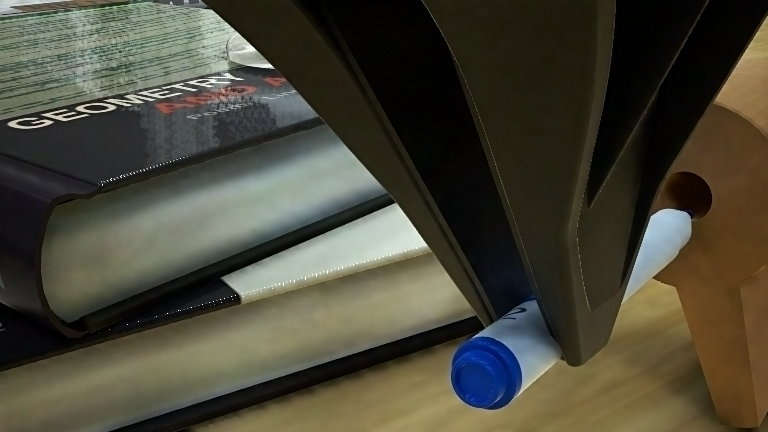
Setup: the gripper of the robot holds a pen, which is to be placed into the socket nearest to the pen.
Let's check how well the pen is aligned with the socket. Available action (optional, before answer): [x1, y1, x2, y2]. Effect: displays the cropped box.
[628, 140, 768, 280]
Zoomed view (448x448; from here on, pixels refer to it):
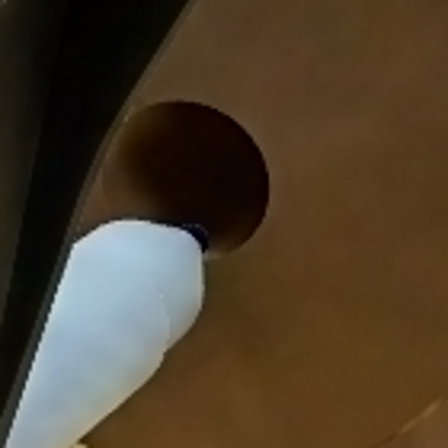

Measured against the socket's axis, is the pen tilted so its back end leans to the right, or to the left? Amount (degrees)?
Right, 1 degree

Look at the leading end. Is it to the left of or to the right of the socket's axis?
Right

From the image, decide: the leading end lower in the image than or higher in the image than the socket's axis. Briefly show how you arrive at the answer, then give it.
Leading end at (194, 238), socket at (183, 181)
Gap along the axis ≈ 0.6 mm
Pushed straight in, it lands at (197, 235)
Its miss has a component of 49.9 px toward the bottom of the picture
Scale that way ≈ 13.72 px/mm
Offset = 49.9 / 13.72 = 3.6 mm
=> Lower

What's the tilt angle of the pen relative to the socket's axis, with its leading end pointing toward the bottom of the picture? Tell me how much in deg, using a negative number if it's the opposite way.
4

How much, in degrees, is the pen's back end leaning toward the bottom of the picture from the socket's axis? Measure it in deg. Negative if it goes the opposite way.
-4
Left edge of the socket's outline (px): (101, 165)
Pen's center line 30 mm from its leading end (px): (45, 355)
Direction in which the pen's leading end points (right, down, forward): [0.57, -0.24, 0.79]
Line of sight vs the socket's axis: 25 degrees
